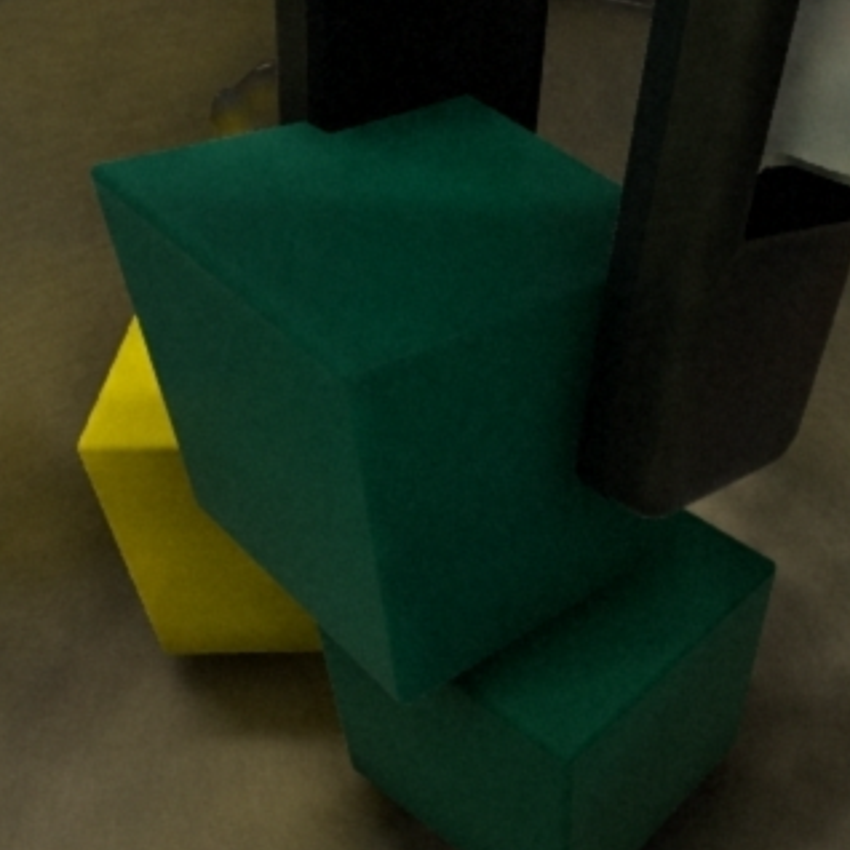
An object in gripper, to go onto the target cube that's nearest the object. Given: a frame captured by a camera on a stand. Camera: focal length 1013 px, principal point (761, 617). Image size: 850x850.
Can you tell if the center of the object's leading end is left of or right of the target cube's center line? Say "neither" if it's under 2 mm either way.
left

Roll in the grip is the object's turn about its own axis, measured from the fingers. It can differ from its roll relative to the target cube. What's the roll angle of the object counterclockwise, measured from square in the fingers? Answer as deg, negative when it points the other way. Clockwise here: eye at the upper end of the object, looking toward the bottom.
-5

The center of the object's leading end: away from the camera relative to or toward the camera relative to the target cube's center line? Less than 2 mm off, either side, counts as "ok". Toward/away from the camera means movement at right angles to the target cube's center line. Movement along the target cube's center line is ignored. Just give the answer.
away

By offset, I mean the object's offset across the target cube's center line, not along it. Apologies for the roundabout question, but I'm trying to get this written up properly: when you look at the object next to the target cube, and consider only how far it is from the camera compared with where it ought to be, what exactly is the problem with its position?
It's too far from the camera

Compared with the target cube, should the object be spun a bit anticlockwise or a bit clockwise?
anticlockwise

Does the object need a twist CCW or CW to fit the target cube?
It needs a 7° twist CCW.

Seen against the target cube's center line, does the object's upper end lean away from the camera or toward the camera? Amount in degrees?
0 degrees

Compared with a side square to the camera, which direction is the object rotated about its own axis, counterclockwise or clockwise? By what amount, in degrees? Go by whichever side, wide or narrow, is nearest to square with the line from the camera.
counterclockwise, 33 degrees

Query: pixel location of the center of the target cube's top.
(553, 566)

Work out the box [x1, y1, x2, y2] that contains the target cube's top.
[297, 420, 782, 764]

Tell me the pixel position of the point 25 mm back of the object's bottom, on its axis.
(422, 262)

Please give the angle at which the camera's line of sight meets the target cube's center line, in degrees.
45 degrees

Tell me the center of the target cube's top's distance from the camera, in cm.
9.1 cm

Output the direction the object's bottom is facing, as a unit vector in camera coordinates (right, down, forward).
[-0.16, 0.68, 0.72]

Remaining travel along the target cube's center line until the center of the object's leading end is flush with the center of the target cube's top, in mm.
0.6 mm

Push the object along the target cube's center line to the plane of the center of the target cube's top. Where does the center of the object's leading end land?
(447, 530)
